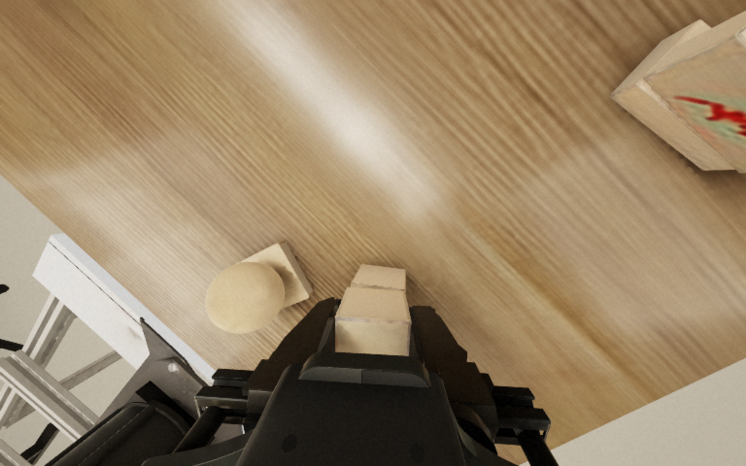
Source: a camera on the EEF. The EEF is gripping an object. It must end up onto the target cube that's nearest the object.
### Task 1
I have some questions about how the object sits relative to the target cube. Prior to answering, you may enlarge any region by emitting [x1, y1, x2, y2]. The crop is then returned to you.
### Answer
[310, 260, 430, 380]
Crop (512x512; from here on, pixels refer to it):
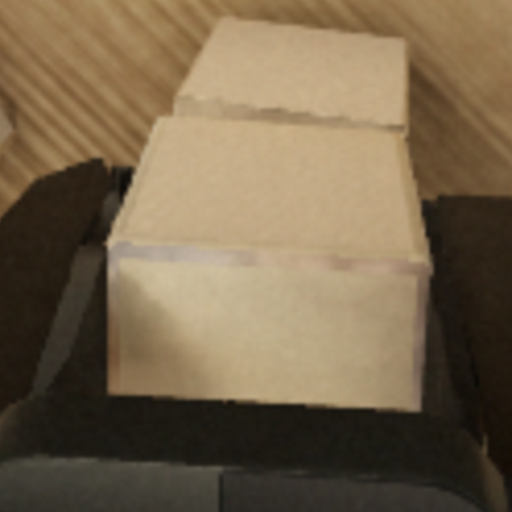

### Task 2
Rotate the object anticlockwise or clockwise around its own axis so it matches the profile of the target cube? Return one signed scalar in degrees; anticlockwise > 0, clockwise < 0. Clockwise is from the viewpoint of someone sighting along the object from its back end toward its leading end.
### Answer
-1

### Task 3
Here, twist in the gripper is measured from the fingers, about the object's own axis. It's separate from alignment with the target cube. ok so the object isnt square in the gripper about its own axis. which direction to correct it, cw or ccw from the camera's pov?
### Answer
ccw

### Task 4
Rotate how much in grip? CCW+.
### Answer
+2°

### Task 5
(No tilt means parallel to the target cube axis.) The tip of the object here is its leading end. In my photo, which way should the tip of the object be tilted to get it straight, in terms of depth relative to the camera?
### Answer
Toward the camera

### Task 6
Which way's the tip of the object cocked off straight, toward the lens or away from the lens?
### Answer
Away

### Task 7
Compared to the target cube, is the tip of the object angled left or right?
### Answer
Left.

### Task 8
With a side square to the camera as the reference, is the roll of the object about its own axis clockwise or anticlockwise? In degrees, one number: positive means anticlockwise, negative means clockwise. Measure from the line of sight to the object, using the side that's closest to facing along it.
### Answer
1
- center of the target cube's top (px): (280, 211)
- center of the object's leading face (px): (276, 238)
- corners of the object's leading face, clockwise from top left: (157, 112), (411, 131), (392, 360), (148, 340)
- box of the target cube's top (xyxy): [163, 94, 408, 327]
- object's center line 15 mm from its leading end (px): (271, 311)
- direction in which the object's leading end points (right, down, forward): [0.05, -0.15, 0.99]
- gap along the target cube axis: 5.4 mm
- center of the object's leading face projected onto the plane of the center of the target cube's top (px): (282, 215)
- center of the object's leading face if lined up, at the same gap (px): (274, 235)
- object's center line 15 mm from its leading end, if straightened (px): (257, 318)
